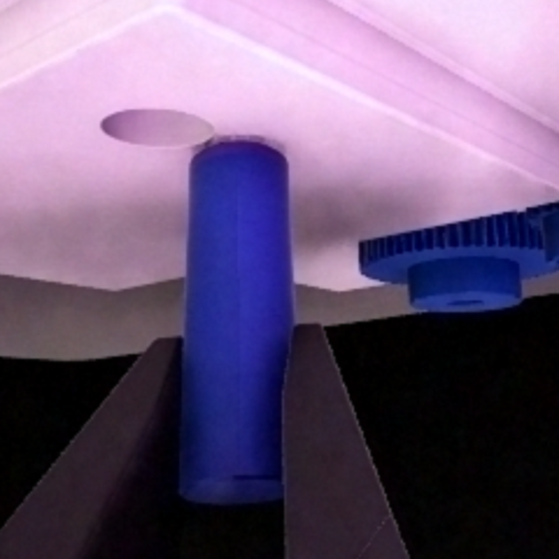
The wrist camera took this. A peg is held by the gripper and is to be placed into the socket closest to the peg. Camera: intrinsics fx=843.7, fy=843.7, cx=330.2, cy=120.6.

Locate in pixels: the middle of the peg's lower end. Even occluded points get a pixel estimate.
(239, 165)

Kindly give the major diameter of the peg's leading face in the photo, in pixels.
99 px

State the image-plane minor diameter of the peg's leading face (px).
51 px

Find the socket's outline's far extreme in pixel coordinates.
(159, 148)

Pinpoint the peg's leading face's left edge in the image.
(188, 164)

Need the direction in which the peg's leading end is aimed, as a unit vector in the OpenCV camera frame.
[-0.07, -0.82, 0.56]

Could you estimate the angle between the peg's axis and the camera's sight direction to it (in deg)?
59 deg

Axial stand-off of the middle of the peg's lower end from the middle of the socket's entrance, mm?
2.9 mm

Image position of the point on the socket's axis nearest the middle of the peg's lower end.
(156, 147)

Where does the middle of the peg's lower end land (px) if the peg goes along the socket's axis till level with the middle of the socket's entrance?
(239, 148)

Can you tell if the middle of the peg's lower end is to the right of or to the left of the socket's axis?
right

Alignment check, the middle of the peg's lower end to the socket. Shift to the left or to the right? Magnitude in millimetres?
left, 12.8 mm

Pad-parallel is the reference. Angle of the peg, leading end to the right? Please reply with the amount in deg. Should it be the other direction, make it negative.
-1

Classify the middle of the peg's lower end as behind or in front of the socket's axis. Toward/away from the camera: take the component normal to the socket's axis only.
behind

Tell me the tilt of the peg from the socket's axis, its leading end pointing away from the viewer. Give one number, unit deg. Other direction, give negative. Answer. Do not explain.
13
